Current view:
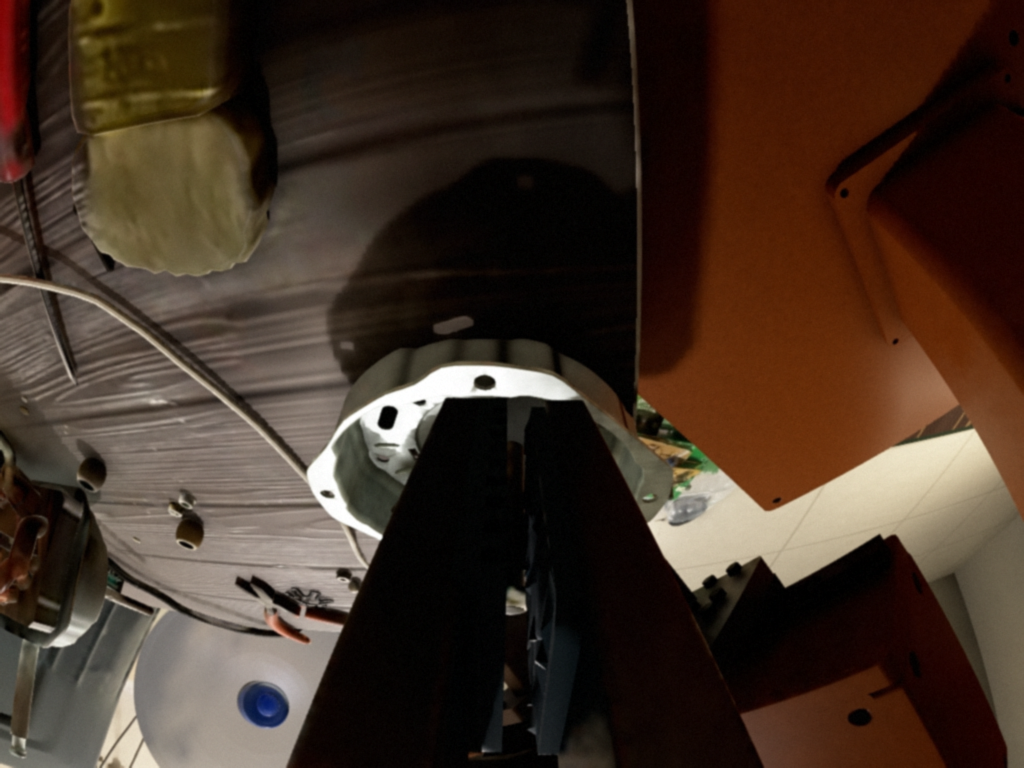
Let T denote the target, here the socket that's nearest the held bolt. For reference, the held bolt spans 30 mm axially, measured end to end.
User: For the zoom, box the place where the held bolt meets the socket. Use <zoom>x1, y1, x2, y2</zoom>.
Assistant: <zoom>370, 330, 670, 630</zoom>
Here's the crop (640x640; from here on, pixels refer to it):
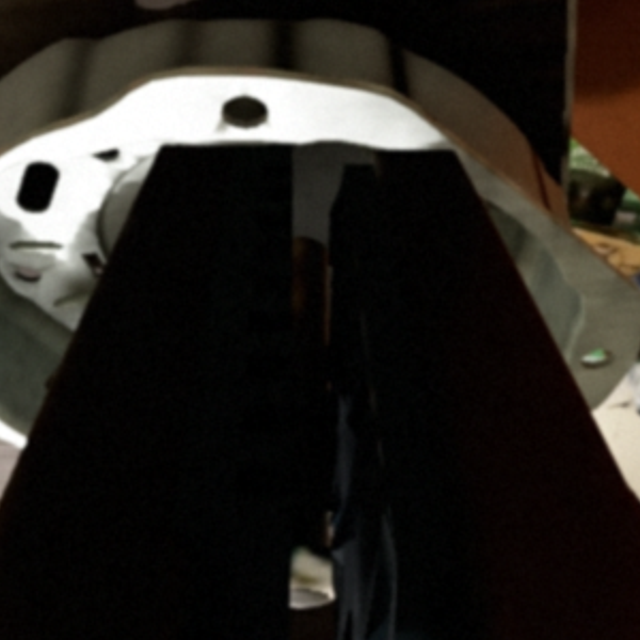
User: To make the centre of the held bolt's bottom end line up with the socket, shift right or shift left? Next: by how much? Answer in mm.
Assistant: Left, 5.3 mm
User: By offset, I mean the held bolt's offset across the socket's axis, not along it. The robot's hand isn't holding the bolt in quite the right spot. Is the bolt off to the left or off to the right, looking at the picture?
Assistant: It's off to the right.
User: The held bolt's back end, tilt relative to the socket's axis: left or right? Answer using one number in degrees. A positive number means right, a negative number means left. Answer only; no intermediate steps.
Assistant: -1
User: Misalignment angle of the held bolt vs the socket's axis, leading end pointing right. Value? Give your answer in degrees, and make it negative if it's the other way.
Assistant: 1
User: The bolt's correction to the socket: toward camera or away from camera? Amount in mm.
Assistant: Away from camera, 2.0 mm.
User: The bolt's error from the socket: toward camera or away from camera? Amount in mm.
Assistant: Toward camera, 2.0 mm.
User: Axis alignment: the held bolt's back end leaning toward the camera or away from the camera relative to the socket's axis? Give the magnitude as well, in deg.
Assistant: 0°
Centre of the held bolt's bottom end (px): x=302, y=246
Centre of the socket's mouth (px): x=245, y=112
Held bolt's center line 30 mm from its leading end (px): x=299, y=595
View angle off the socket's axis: 46°
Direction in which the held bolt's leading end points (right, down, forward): [0.01, -0.72, 0.69]
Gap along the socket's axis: 17.4 mm
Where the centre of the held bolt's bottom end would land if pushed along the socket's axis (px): x=301, y=98
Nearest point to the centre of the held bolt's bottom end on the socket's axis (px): x=239, y=259
